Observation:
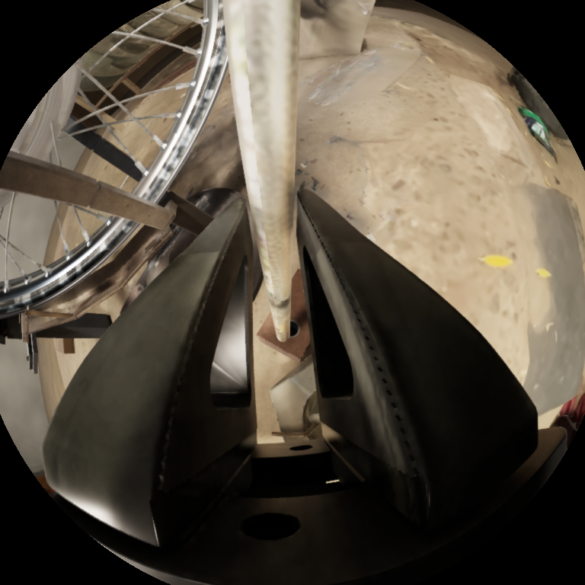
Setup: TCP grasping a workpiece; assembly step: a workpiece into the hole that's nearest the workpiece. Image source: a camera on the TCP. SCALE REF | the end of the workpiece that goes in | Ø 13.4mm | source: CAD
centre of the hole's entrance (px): (290, 328)
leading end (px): (283, 335)
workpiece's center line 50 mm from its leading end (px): (282, 321)
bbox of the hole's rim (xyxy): [282, 321, 298, 336]
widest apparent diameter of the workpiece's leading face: 13 px
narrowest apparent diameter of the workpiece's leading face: 13 px
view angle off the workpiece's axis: 13.0°
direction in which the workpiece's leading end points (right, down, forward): [-0.02, 0.41, 0.91]

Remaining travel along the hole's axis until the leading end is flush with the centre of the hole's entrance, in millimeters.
Can't tell exactly at this size: about 0 to 12 mm. A closer look would settle it.
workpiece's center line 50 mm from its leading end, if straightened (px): (281, 320)
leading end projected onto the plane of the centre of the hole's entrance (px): (283, 335)

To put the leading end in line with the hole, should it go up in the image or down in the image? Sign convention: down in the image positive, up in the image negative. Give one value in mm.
-7.5

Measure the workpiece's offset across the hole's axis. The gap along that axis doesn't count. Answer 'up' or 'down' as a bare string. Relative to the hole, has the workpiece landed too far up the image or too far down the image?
down

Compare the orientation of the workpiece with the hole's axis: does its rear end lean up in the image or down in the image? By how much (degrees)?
down, 0.6°
